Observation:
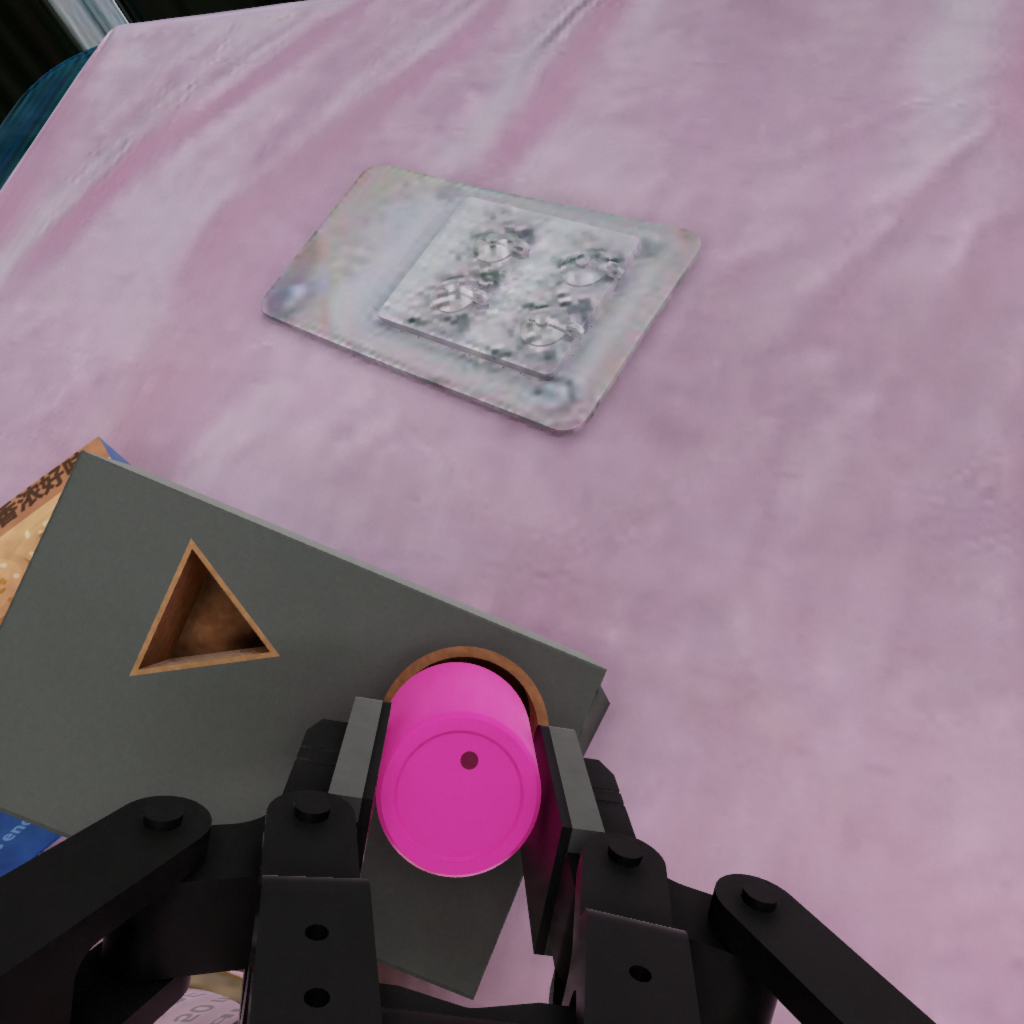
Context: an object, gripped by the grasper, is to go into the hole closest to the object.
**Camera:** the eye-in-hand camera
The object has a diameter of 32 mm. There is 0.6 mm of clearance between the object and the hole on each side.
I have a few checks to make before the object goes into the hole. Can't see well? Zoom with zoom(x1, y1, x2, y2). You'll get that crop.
zoom(320, 560, 590, 830)
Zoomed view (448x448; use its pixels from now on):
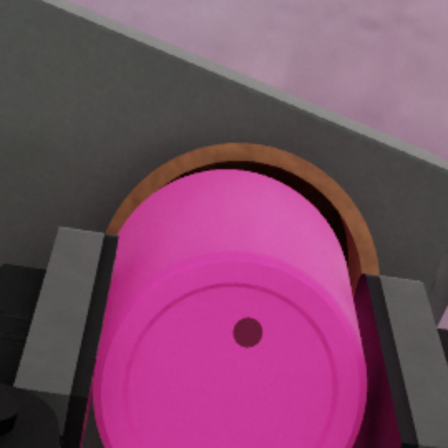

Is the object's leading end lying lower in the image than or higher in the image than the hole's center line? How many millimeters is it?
0 mm

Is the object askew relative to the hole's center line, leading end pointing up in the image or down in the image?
Up

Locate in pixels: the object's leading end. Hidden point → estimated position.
(225, 290)

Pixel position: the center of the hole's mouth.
(238, 284)

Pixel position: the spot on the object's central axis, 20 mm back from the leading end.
(231, 328)

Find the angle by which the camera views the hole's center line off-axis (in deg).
10

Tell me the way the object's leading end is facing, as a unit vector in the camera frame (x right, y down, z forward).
[-0.09, 0.03, 1.00]

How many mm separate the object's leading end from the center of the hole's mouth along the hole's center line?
Unclear when looking along the axis: probably 2 to 24 mm. A side view would help.

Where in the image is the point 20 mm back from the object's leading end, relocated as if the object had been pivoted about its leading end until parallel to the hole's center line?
(226, 323)

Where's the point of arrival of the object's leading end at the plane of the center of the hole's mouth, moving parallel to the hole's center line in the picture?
(225, 283)
